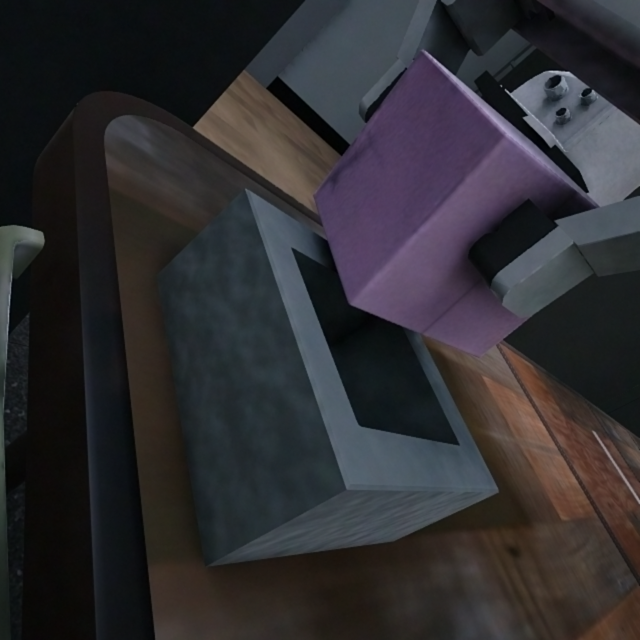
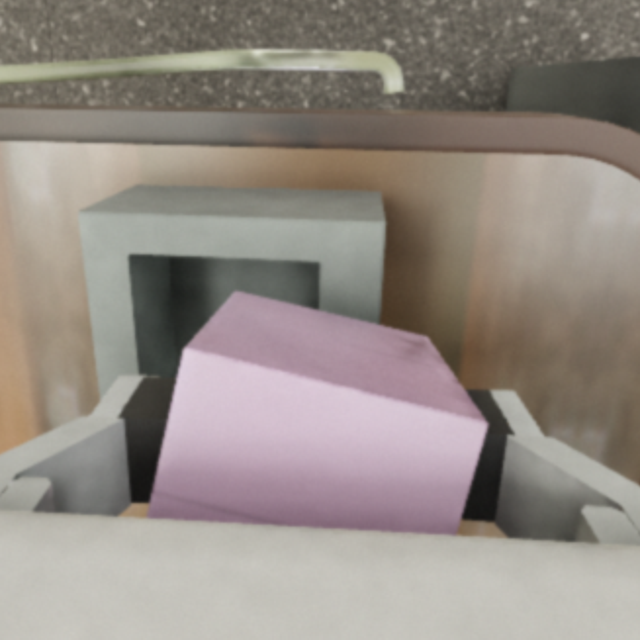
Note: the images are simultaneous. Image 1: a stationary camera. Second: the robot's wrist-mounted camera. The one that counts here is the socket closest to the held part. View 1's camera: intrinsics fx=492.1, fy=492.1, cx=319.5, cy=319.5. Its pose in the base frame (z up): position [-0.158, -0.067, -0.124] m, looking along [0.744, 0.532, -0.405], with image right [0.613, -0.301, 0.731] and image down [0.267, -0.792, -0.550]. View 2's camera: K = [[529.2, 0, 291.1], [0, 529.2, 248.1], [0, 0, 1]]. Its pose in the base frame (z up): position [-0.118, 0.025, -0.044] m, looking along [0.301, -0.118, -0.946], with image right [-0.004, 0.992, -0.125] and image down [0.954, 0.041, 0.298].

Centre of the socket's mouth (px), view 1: (379, 350)
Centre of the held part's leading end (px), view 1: (393, 275)
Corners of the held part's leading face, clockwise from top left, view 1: (311, 195), (423, 255), (479, 359), (347, 305)
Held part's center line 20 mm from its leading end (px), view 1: (440, 225)
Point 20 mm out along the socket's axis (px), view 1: (441, 308)
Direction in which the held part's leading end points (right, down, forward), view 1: [-0.57, 0.64, 0.51]
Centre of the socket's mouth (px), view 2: (225, 346)
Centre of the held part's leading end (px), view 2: (308, 406)
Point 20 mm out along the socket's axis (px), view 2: (204, 387)
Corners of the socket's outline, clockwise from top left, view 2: (127, 253), (320, 261), (316, 434), (143, 420)
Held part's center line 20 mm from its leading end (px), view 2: (305, 443)
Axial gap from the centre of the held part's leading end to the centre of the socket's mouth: 9.8 mm
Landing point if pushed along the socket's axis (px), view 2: (311, 385)
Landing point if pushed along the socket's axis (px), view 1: (367, 294)

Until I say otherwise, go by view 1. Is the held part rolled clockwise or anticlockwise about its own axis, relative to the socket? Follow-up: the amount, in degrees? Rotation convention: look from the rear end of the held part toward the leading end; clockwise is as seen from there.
12° clockwise

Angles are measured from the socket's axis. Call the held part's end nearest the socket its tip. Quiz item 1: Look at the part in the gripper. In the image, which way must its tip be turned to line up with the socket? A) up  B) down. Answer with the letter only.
A

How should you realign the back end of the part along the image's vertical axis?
Tilt it down

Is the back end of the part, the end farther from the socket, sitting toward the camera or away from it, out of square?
Toward the camera

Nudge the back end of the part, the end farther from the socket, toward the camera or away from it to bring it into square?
Away from it

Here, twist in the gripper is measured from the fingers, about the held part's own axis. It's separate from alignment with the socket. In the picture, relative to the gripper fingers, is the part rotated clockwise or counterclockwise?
It's rotated clockwise.

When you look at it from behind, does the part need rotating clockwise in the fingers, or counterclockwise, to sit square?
counterclockwise

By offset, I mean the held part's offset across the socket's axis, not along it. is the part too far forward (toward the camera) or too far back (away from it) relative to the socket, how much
too far back, 20.9 mm
